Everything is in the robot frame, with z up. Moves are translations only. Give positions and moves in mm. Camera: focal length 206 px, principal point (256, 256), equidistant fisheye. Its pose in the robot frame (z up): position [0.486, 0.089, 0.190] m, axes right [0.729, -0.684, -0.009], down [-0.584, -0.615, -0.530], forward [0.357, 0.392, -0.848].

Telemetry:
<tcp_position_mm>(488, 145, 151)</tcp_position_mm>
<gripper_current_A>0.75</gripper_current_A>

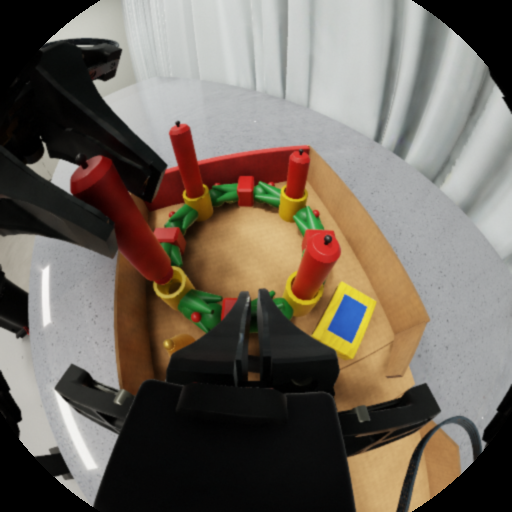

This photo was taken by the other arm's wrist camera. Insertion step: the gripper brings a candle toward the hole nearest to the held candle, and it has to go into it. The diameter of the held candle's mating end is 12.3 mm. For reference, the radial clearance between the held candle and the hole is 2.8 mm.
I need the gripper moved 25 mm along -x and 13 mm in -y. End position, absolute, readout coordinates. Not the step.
(463, 132, 151)
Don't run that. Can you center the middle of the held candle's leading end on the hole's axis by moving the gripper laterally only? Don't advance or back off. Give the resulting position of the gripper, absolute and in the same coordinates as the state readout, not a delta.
(487, 156, 151)
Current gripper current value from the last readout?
0.75 A
